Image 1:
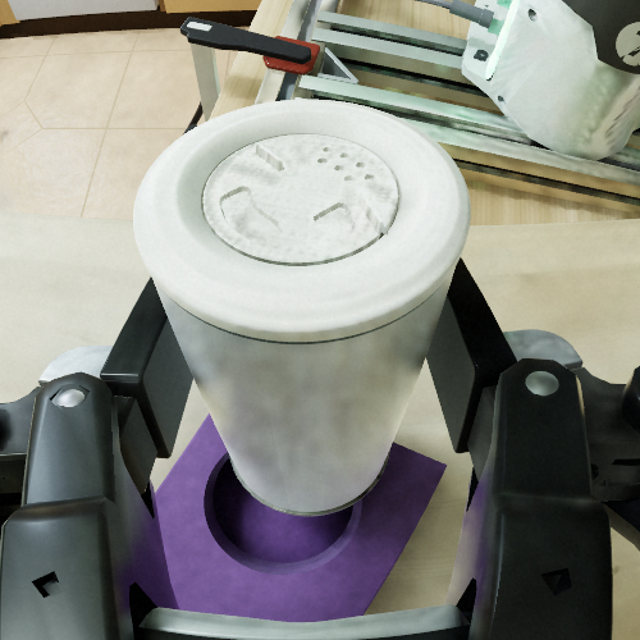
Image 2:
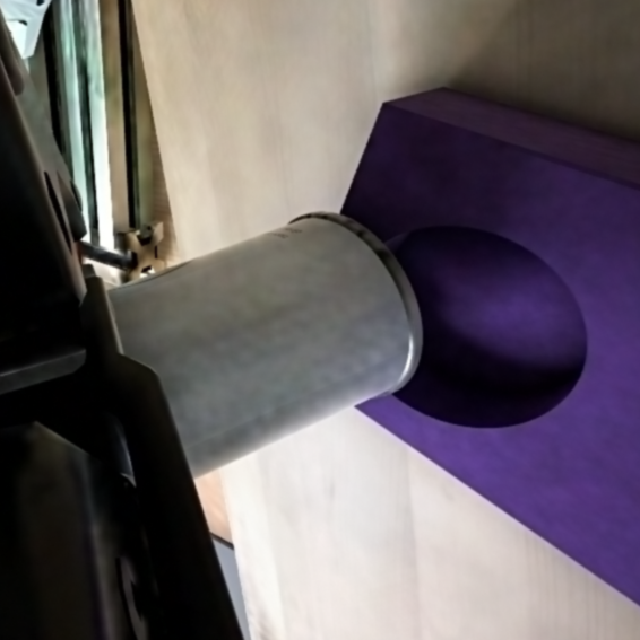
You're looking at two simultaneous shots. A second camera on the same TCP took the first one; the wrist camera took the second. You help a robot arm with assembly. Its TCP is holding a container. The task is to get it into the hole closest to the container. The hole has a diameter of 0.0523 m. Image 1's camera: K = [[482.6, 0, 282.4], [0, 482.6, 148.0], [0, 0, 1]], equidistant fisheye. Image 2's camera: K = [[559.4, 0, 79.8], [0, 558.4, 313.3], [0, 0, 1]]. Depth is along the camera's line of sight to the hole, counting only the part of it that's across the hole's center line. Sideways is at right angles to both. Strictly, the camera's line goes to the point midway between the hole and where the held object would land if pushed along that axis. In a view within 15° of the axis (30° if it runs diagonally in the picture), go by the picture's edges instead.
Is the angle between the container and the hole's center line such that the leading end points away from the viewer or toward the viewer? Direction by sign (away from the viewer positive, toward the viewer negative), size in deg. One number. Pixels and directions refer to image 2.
-15.6
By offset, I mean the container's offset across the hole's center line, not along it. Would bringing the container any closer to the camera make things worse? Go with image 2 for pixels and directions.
No
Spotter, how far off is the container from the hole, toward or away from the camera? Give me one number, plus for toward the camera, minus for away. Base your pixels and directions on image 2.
-12.9 mm
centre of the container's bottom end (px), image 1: (309, 441)
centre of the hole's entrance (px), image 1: (282, 504)
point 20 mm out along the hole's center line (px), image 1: (282, 509)
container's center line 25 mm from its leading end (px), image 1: (308, 413)
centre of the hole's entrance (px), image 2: (448, 329)
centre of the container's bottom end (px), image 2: (339, 304)
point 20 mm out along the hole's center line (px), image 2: (407, 360)
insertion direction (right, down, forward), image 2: [0.80, -0.33, 0.50]
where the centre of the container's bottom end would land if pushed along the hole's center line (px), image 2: (358, 293)
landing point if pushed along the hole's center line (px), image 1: (308, 442)
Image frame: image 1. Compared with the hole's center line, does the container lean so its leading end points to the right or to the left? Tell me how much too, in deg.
2.6 degrees right
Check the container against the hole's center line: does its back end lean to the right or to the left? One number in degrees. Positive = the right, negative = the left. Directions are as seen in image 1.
-2.6
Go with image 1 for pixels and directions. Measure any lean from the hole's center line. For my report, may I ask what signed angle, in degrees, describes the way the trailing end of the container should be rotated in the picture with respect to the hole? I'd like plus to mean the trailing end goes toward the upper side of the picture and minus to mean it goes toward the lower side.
-17.2°
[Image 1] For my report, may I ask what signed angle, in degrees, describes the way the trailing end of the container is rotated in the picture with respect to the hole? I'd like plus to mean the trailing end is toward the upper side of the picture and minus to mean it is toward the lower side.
+17.2°
